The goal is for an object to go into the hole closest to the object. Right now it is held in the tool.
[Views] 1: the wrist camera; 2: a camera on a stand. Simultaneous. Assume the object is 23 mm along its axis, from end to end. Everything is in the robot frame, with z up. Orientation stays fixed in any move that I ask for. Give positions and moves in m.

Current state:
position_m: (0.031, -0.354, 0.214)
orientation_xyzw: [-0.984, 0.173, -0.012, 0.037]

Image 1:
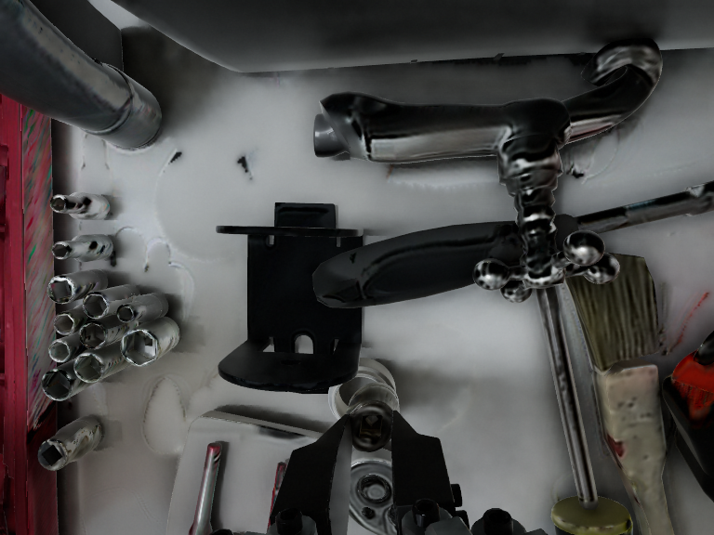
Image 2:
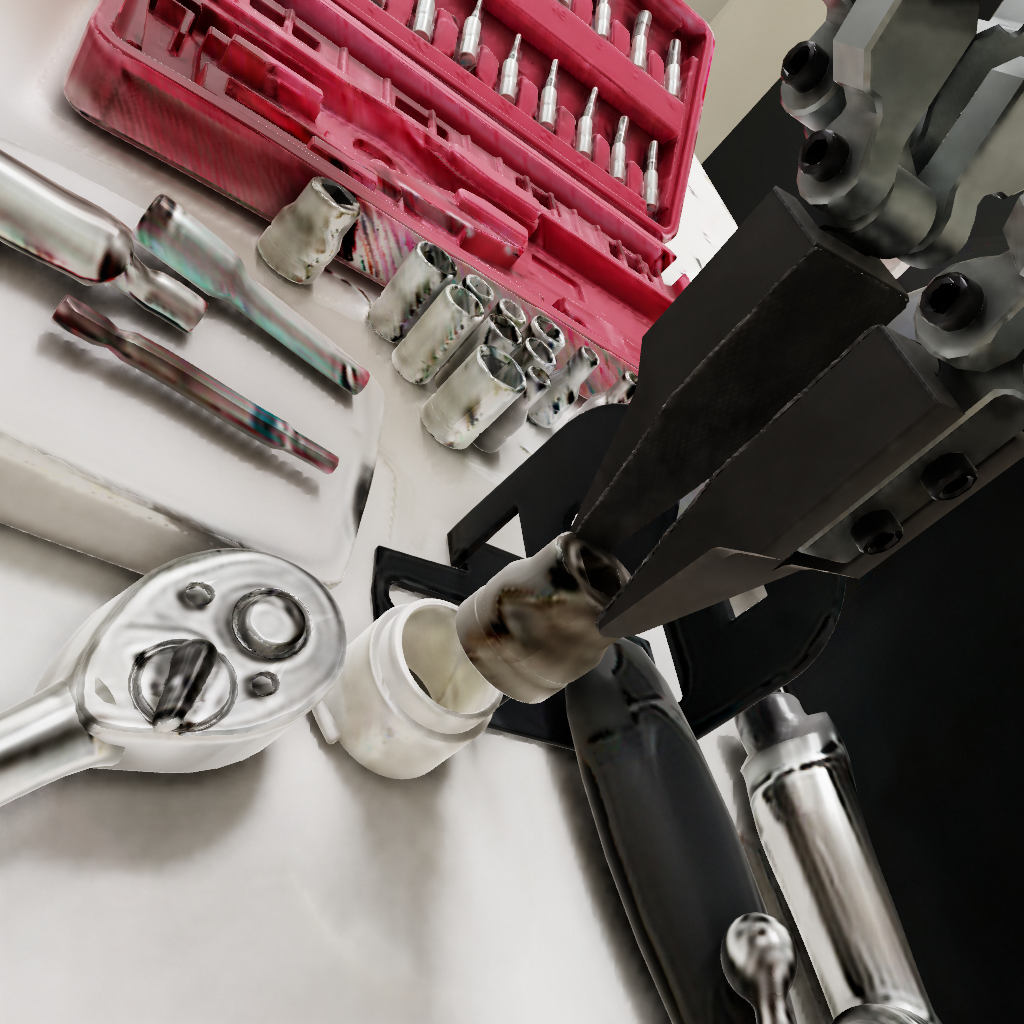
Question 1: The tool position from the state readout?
(0.031, -0.354, 0.214)
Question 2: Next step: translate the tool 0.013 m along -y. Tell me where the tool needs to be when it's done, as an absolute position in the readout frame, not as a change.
(0.031, -0.367, 0.214)
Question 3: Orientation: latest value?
[-0.984, 0.173, -0.012, 0.037]
